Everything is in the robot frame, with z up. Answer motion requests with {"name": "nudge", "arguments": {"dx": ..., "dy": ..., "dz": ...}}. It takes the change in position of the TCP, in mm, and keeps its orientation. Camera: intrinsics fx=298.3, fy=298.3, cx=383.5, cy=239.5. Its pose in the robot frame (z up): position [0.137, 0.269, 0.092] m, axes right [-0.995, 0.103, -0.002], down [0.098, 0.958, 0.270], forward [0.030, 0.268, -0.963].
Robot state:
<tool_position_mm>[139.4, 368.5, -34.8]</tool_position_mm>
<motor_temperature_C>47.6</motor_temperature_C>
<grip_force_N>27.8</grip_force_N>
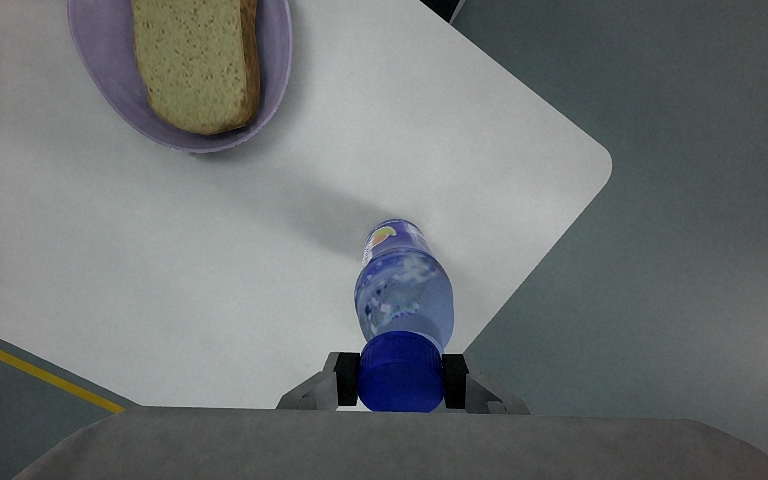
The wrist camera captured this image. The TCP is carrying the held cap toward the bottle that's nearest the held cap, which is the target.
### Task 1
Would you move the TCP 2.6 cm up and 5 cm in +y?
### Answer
{"name": "nudge", "arguments": {"dx": 0.0, "dy": 50.0, "dz": 26.0}}
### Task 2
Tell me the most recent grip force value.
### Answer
27.8 N
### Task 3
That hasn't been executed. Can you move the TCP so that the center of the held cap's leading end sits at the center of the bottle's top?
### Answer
{"name": "nudge", "arguments": {"dx": -6.1, "dy": 3.4, "dz": -4.3}}
